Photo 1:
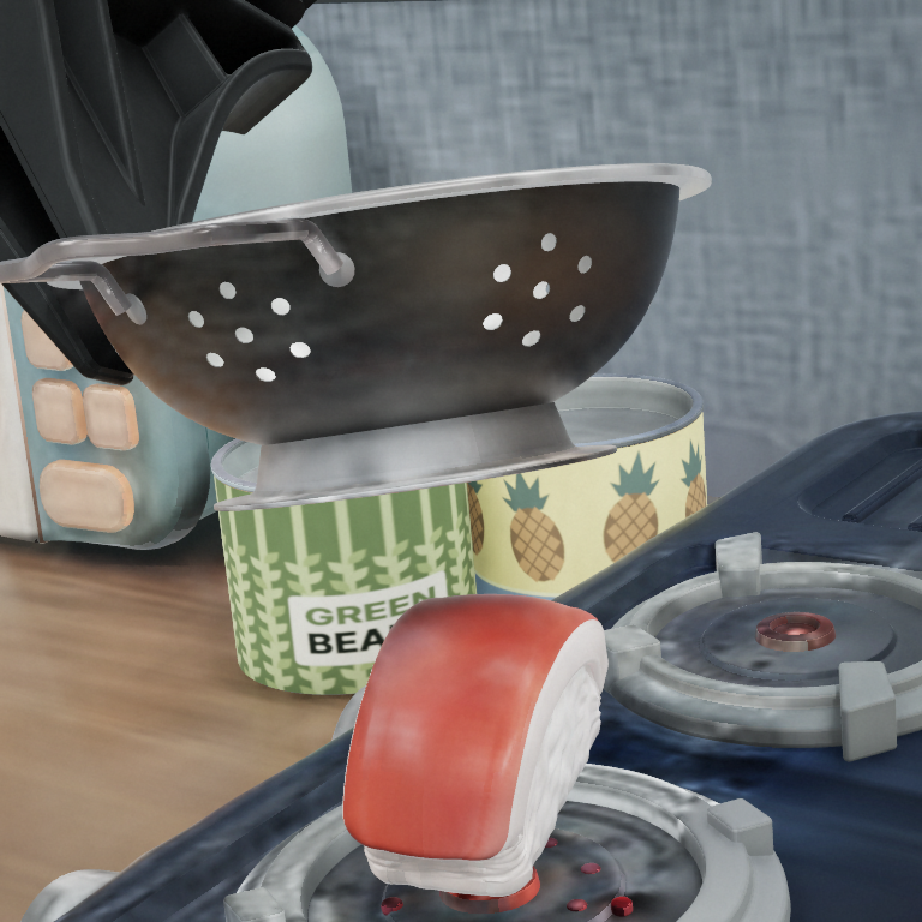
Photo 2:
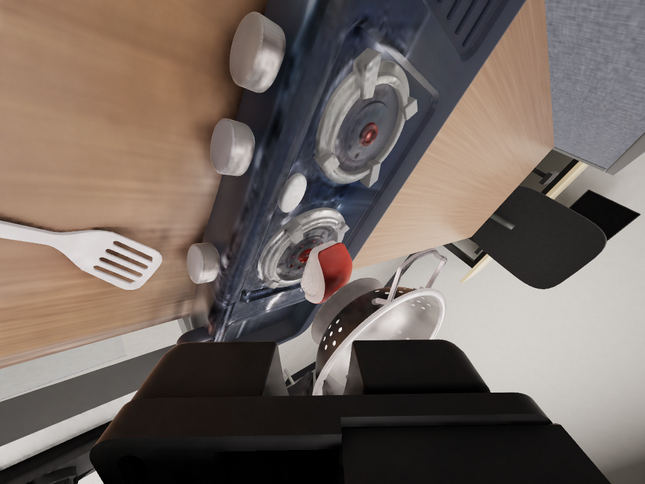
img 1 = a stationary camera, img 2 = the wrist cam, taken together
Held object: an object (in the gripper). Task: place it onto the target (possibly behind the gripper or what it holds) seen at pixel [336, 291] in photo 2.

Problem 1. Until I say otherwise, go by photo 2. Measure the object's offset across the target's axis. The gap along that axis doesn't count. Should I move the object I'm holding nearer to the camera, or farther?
I should move it farther.
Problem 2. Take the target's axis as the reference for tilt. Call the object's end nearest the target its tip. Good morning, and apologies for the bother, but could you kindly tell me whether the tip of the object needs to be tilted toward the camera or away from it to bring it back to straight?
Toward
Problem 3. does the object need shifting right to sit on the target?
yes
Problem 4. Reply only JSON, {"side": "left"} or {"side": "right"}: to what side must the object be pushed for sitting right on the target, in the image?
{"side": "right"}
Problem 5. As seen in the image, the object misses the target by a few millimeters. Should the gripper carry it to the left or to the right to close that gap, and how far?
To the right, 3.1 mm
